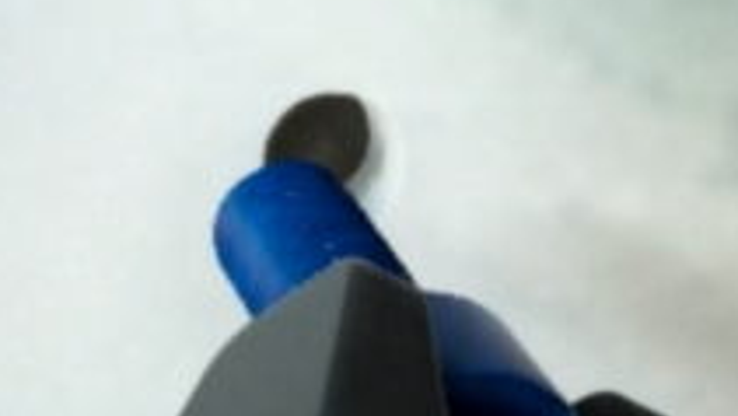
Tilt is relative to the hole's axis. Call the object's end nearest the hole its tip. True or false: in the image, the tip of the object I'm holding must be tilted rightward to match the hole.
True

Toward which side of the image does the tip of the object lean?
Left

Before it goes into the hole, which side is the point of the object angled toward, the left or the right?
It's angled toward the left.

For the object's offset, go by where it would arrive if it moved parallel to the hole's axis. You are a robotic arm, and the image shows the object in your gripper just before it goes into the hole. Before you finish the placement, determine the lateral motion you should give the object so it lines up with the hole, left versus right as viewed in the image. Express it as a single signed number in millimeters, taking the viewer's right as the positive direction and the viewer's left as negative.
+5.9 mm

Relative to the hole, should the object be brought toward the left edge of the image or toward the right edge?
It should be brought toward the right edge.

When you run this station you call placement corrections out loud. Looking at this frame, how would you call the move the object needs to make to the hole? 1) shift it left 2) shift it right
2

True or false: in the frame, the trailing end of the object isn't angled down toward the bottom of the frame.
False

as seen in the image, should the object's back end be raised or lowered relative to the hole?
it should be raised.

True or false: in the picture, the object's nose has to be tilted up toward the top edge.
False
